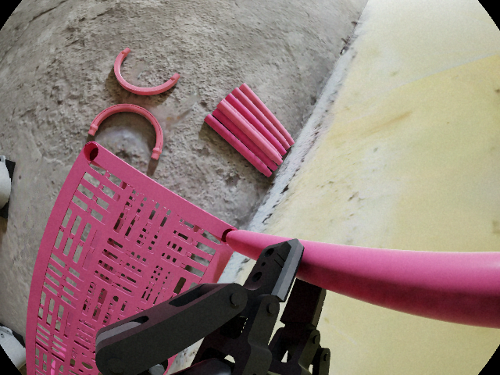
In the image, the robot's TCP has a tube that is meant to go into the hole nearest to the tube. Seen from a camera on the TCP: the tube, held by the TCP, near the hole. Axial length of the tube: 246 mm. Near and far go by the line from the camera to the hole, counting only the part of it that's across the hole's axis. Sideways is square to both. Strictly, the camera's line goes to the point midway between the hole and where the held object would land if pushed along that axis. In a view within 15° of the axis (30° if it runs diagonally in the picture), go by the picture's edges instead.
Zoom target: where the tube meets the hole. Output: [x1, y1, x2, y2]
[170, 190, 270, 290]
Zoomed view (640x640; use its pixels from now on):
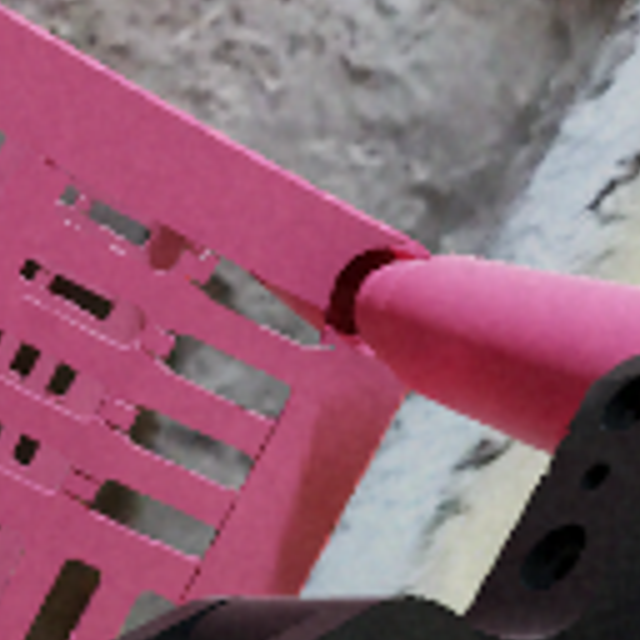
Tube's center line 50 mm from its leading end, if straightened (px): (498, 368)

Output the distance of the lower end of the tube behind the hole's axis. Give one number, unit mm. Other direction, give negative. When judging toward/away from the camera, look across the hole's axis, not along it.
0.6

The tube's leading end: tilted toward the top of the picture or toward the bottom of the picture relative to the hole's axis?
Down
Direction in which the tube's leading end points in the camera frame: [-0.42, 0.12, 0.90]
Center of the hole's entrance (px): (383, 302)
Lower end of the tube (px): (400, 311)
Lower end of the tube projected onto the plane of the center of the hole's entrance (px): (386, 303)

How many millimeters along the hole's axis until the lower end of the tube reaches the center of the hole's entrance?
Can't tell exactly from this far: probably 3 to 29 mm. A closer look would help.
